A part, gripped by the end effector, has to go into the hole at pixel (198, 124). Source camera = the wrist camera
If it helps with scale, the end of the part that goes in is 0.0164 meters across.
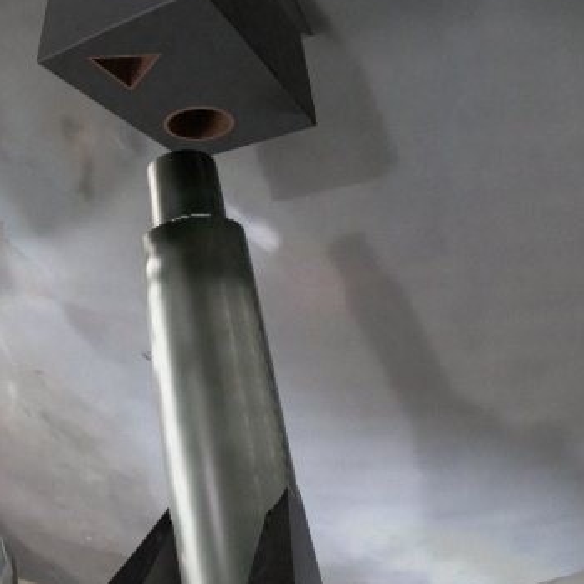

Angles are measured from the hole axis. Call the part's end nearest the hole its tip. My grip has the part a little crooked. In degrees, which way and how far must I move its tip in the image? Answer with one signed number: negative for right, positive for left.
-6°
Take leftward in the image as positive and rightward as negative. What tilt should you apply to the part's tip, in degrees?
-6°
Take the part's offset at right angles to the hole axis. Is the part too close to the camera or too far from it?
Too close
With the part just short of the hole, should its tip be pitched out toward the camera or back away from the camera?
Out toward the camera
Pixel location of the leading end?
(182, 170)
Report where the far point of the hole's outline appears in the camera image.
(199, 138)
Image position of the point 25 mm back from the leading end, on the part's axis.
(196, 266)
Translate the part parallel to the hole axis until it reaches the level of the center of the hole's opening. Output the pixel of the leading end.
(180, 102)
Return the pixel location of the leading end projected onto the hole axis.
(201, 188)
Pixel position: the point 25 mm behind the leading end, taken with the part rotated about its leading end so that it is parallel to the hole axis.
(184, 274)
